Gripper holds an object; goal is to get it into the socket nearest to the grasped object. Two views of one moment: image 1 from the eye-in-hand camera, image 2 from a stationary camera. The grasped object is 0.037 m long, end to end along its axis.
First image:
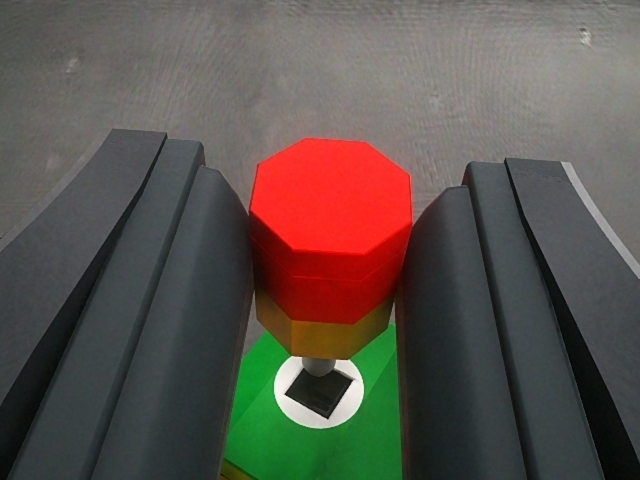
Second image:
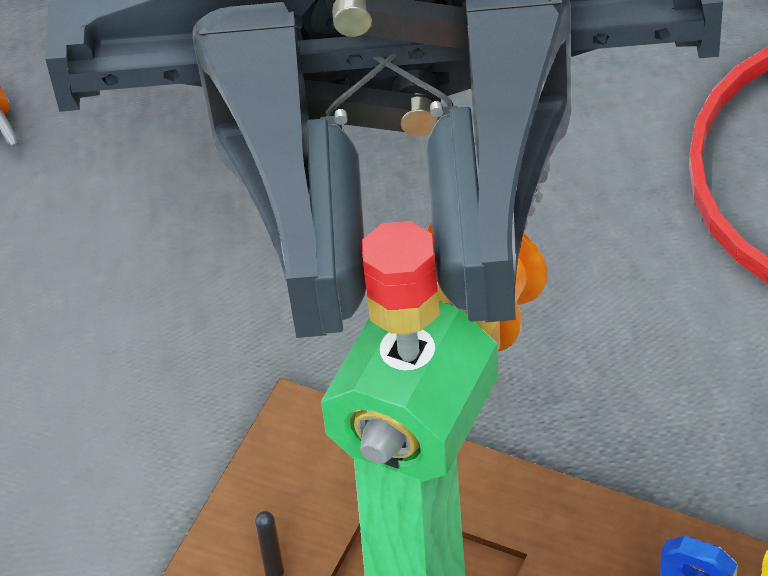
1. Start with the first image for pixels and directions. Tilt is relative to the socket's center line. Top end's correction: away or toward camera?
away

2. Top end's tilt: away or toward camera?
toward

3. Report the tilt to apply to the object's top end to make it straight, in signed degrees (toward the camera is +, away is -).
-5°

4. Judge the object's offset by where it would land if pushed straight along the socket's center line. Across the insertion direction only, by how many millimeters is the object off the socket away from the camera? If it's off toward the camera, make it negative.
+3.0 mm
